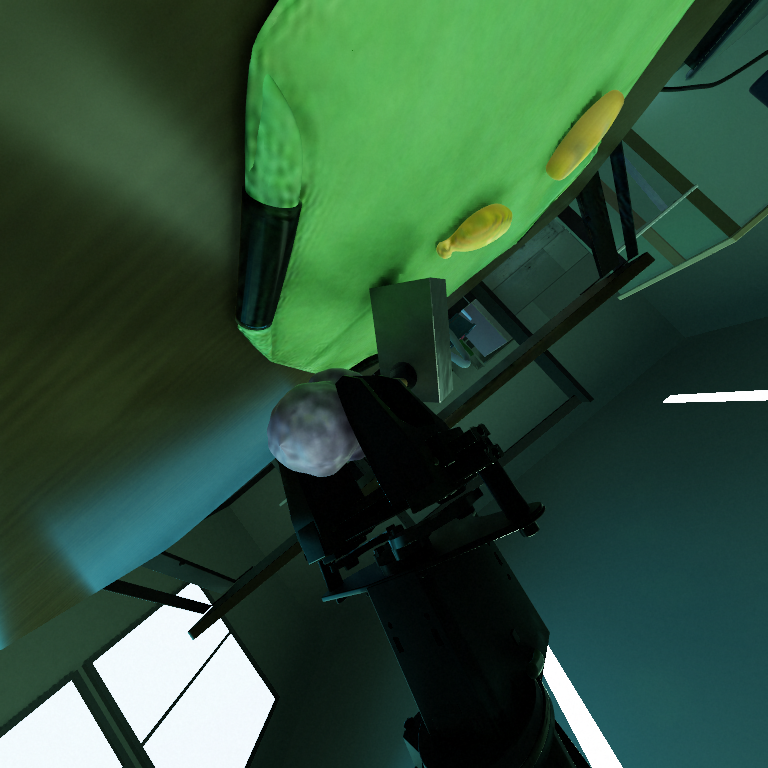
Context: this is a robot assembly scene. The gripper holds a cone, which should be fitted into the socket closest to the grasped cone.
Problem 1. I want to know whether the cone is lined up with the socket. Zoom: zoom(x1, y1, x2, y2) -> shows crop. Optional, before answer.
zoom(370, 320, 470, 420)
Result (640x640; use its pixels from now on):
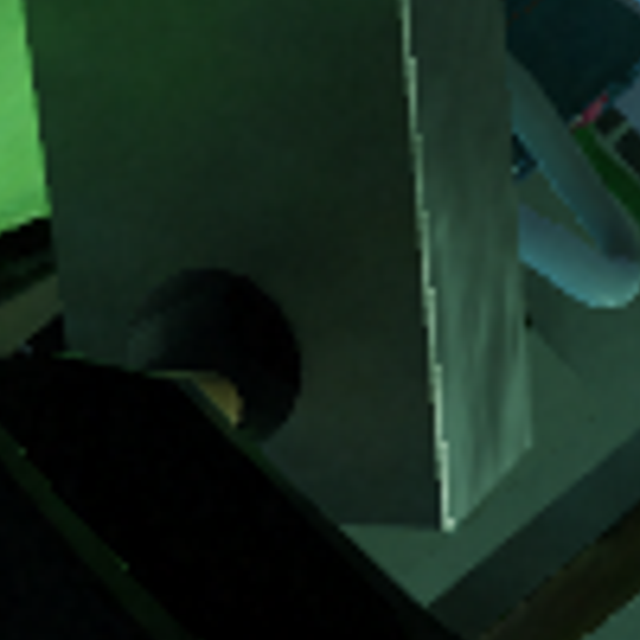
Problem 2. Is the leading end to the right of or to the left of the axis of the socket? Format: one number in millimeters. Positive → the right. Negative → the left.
2
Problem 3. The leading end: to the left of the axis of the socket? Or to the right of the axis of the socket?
right
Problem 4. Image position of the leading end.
(220, 399)
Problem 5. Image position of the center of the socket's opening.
(210, 361)
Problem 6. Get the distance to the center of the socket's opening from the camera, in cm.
17.3 cm
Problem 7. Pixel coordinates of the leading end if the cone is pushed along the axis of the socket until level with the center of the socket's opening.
(226, 395)
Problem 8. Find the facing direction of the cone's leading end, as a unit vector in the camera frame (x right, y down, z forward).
[0.51, -0.23, 0.83]
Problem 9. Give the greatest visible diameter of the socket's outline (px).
192 px
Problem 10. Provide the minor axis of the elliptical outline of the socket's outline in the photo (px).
169 px
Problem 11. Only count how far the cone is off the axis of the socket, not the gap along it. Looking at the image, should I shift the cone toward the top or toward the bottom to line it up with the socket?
Shift it toward the top of the image.
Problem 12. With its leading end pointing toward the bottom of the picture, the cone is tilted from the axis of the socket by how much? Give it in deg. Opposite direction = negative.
2
